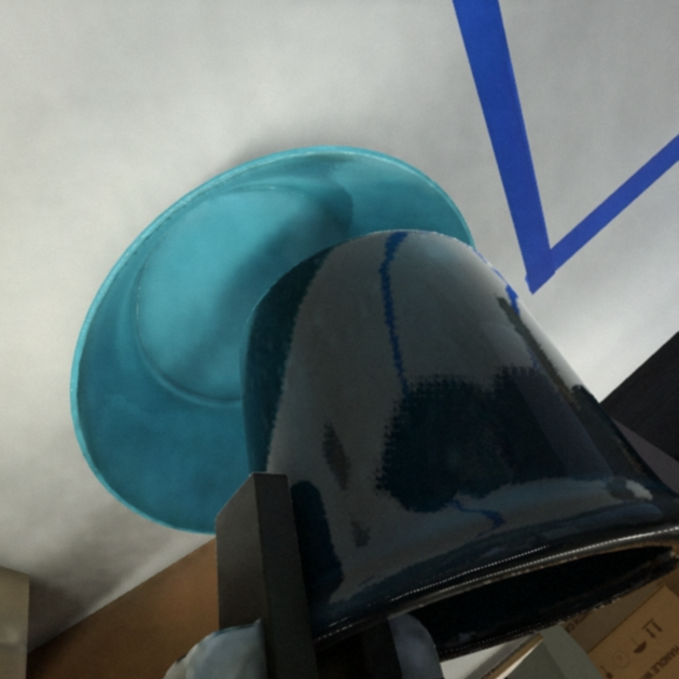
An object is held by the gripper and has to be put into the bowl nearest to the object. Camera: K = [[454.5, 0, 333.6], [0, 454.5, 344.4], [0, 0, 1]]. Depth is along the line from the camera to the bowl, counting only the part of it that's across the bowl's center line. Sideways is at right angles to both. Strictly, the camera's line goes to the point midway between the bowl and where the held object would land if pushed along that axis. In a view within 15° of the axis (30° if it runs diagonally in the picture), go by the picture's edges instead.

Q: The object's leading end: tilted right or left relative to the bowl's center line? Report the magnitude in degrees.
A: 19 deg right

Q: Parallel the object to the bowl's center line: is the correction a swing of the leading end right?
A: no

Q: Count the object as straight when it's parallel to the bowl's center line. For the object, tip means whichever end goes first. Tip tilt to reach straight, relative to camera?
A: 3° away from the camera.

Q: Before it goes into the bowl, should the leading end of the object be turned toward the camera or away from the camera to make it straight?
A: away

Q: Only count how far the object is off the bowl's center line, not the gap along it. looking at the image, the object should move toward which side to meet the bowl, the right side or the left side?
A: the left side

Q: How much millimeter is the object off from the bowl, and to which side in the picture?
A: 25.9 mm to the right

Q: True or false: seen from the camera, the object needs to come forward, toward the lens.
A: False

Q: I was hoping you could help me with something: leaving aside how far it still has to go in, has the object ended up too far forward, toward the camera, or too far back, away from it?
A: forward

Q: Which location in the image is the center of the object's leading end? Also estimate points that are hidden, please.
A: (372, 340)

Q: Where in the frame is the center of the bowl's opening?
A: (315, 378)

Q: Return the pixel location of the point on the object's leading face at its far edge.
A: (417, 396)

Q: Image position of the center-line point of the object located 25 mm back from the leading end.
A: (393, 395)

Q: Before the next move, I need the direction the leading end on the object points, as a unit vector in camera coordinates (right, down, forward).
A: [-0.22, -0.72, 0.66]

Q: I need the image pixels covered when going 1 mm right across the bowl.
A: 2.4

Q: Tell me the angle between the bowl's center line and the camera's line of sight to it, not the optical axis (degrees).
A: 44

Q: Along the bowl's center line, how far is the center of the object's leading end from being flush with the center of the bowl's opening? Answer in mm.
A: 18.0 mm

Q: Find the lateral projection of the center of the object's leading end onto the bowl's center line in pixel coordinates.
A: (335, 403)

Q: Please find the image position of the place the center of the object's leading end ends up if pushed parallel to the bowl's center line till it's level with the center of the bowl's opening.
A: (348, 318)
